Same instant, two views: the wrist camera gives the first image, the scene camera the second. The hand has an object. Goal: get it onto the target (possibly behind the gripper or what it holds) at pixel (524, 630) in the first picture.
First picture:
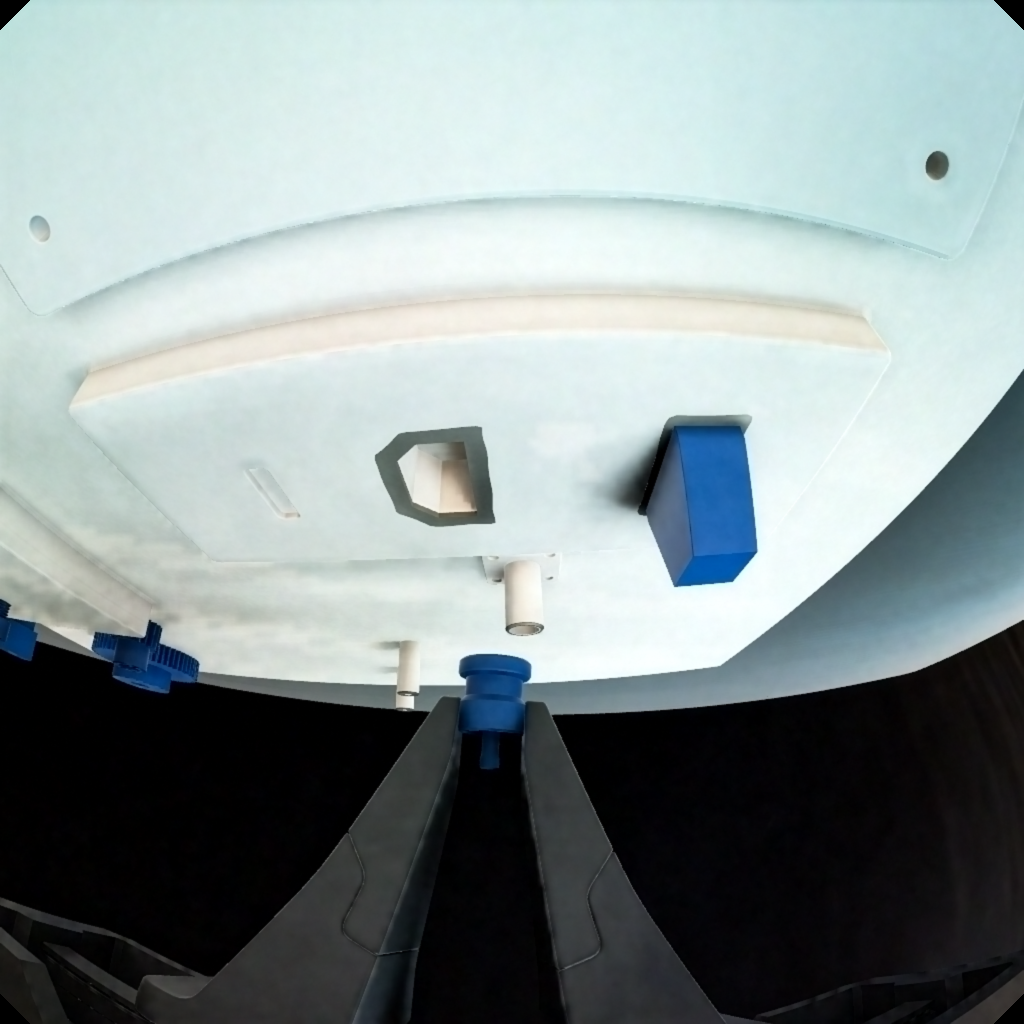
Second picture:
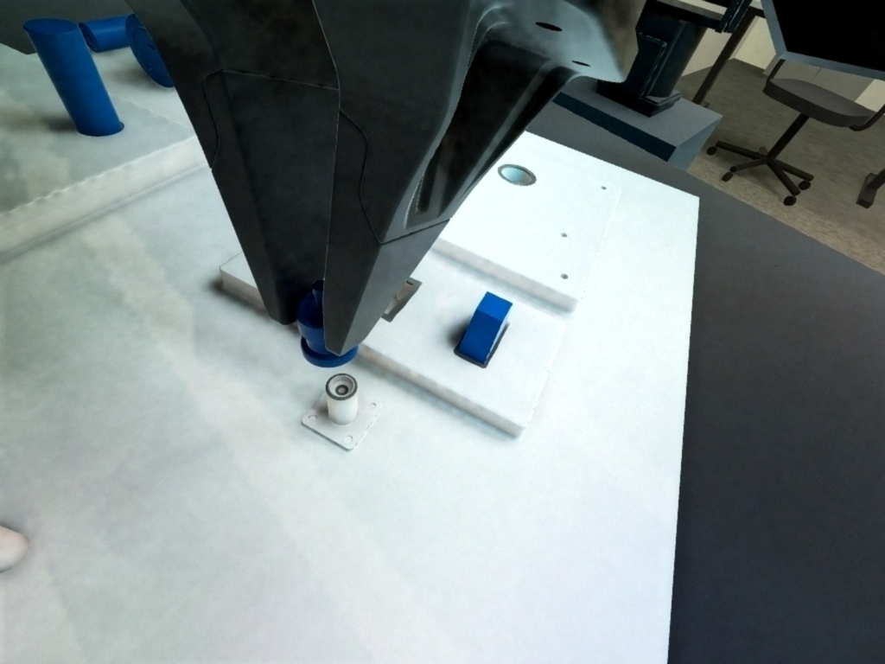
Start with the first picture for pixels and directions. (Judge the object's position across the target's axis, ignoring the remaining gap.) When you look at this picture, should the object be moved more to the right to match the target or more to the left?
right
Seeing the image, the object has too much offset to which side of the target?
The left
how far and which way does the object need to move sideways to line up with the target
6.3 mm right
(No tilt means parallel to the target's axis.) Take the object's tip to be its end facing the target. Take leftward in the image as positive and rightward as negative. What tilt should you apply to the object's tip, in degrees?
4°
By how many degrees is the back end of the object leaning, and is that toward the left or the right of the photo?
4°, toward the left.
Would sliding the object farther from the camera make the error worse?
No
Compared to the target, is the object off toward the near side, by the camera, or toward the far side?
Toward the near side, 4.1 mm.
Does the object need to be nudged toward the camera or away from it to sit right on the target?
Away from it
